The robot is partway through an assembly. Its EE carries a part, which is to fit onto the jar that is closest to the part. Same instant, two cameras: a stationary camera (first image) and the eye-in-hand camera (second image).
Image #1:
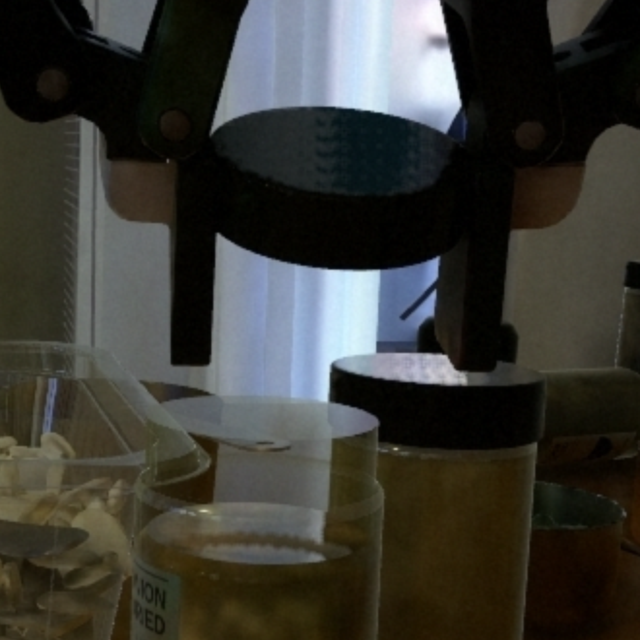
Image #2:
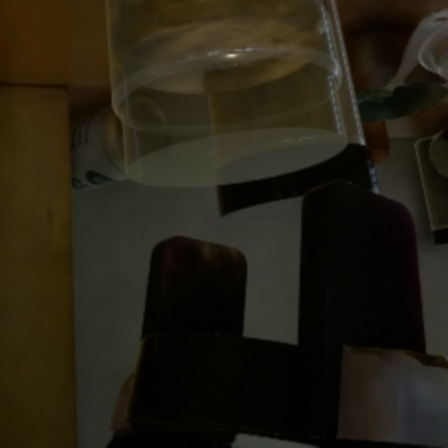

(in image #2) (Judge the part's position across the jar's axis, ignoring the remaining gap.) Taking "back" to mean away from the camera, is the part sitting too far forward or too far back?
too far back
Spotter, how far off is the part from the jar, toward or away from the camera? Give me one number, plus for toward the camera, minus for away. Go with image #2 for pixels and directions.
-14.3 mm
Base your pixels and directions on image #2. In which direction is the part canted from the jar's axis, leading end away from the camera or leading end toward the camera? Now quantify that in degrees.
away, 13°
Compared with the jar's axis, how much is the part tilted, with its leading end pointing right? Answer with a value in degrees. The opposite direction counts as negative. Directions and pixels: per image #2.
+16
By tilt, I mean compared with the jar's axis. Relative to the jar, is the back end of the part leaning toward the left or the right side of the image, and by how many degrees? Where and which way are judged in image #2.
Toward the left side, 16 degrees
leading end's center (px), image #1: (332, 216)
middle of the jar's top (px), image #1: (261, 414)
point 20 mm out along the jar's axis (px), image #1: (267, 297)
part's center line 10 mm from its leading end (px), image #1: (338, 161)
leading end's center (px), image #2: (263, 361)
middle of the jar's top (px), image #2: (238, 162)
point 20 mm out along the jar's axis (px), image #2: (254, 280)
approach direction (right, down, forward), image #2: [-0.14, -0.92, 0.35]
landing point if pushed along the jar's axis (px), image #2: (238, 177)
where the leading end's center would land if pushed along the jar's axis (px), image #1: (322, 407)
